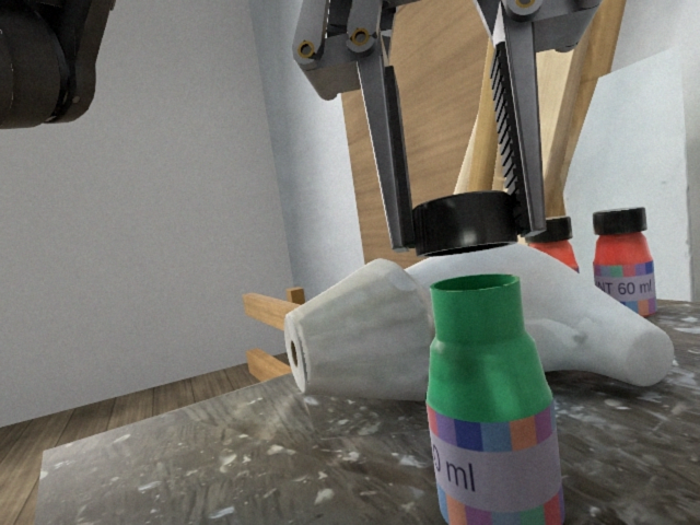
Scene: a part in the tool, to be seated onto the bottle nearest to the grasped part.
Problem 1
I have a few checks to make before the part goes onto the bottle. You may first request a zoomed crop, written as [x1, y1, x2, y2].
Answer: [380, 100, 580, 300]
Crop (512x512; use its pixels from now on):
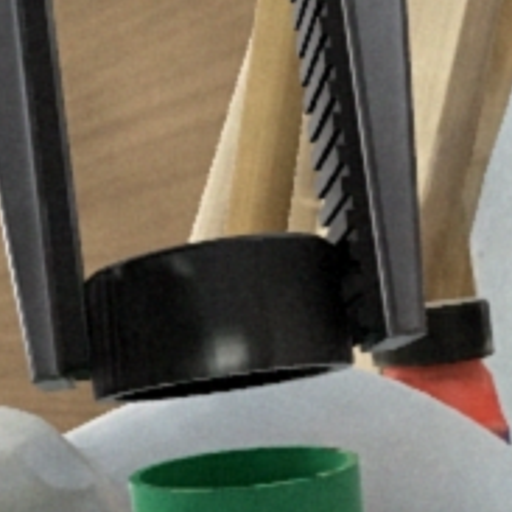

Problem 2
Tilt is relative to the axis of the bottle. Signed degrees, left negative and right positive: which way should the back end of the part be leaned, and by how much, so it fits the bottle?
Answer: +1.7°

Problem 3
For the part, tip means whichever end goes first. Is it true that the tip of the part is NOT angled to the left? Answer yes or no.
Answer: yes

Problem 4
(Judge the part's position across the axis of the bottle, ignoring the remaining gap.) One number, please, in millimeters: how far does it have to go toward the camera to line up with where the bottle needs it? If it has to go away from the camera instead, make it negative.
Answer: +16.5 mm

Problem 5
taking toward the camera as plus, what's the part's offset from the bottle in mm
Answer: -16.5 mm

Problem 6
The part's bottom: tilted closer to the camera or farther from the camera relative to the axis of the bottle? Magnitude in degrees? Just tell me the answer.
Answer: closer, 10.1°

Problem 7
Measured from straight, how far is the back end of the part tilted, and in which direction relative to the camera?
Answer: 10.1°, away from the camera

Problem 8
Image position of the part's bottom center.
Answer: (220, 385)

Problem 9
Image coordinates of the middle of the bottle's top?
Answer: (240, 466)

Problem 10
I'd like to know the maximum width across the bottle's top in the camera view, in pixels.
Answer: 232 px

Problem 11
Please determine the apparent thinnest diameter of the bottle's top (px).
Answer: 41 px

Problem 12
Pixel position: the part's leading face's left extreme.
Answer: (94, 403)

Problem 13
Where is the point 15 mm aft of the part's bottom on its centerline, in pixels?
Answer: (205, 280)

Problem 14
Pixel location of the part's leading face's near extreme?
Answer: (218, 375)

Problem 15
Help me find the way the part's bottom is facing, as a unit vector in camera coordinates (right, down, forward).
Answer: [0.12, 0.99, -0.08]

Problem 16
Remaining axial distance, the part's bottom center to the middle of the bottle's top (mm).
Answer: 8.9 mm

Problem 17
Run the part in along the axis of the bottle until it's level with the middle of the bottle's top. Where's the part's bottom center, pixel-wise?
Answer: (228, 447)
